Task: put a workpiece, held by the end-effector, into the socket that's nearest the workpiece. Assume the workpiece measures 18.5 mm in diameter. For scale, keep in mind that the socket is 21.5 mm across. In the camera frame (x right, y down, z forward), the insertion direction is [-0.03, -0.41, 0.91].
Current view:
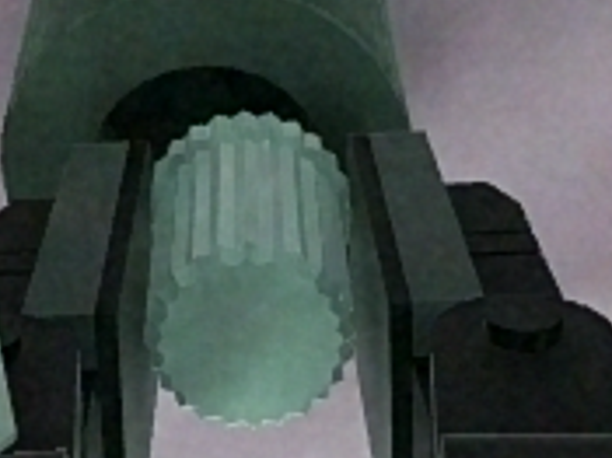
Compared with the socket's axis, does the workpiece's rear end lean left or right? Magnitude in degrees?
0 degrees
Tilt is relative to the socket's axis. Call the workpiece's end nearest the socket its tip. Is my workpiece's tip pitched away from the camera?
Yes.
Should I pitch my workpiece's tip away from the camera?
No.
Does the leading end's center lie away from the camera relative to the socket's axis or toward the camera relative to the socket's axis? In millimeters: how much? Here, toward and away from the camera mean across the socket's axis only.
0 mm
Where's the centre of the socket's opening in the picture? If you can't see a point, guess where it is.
x=207, y=166
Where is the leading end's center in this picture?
x=247, y=206
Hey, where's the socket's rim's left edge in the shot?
x=90, y=167
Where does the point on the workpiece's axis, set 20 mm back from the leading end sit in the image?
x=249, y=321
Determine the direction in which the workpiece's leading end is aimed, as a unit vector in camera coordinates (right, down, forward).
[-0.02, -0.28, 0.96]
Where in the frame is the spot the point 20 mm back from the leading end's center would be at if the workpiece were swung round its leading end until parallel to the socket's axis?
x=251, y=350
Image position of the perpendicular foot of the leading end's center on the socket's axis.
x=207, y=205
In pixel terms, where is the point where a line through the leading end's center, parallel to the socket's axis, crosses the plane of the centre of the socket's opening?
x=247, y=167
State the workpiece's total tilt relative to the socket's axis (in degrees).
8 degrees
